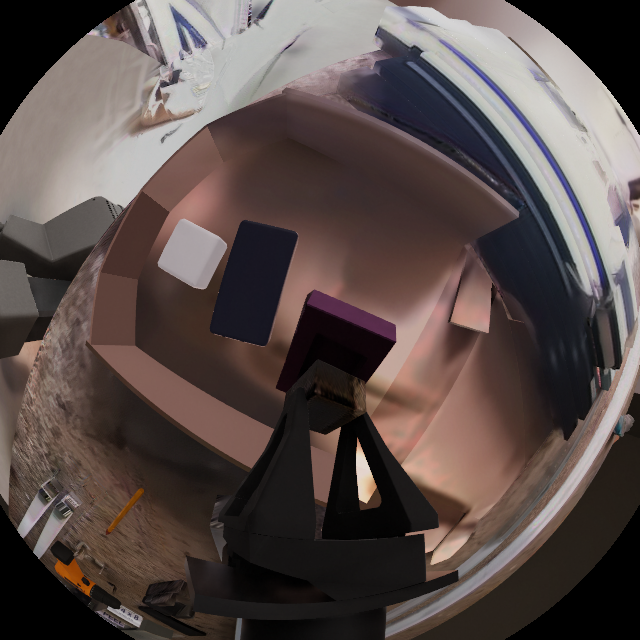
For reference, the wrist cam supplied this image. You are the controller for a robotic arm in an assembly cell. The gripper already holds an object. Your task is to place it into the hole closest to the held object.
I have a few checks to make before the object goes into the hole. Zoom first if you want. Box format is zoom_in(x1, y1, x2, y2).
zoom_in(270, 280, 400, 410)
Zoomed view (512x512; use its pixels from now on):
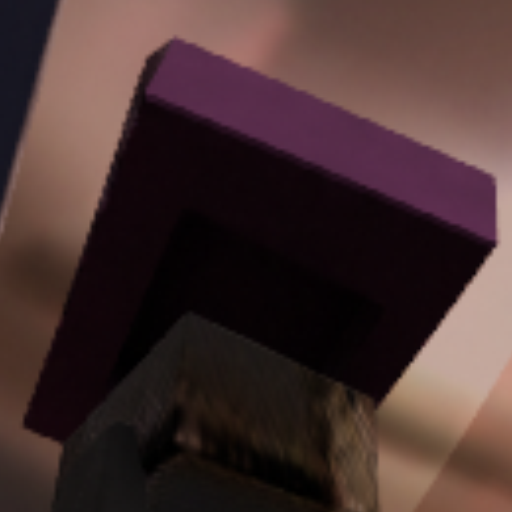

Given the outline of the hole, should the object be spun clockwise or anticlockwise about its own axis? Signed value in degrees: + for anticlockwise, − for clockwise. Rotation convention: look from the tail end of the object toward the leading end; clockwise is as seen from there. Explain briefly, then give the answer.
Across its leading end, its midline runs from (113, 384) to (300, 454)
Matched to the hole, that would run from (106, 394) to (310, 445)
So it's rolled about 11° clockwise
So: 11

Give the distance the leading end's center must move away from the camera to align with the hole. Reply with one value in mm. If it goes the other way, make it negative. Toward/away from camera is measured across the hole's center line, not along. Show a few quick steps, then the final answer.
Leading end at (210, 421), hole at (234, 351)
Gap along the axis ≈ 16.1 mm
Pushed straight in, it lands at (230, 348)
Its miss has a component of 1.9 px nearer to the camera
Scale that way ≈ 4.34 px/mm
Offset = 1.9 / 4.34 = 0.4 mm
So: 0.4

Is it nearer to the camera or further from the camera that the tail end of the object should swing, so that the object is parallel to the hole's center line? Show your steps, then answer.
Leading end at (210, 421)
10 mm back along its center line: (204, 479)
If it were straight, that would be at (195, 472)
The difference has a component of 5.6 px further from the camera
At about 4.16 px/mm, that's 5.6 / 4.16 = 1.3 mm
Its tail end leans asin(1.3 / 10) = 7° that way, so its leading end points nearer to the camera
So: Nearer

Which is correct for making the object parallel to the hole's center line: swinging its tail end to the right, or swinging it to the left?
Left

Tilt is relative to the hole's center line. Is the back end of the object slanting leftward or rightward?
It slants rightward.

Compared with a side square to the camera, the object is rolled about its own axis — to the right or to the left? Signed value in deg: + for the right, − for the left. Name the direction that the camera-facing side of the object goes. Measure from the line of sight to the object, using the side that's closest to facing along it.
26

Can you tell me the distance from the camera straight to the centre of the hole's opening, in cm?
16.2 cm

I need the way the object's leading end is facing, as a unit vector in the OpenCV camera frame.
[0.10, -0.68, 0.73]

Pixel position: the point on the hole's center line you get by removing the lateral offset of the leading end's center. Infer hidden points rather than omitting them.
(214, 424)
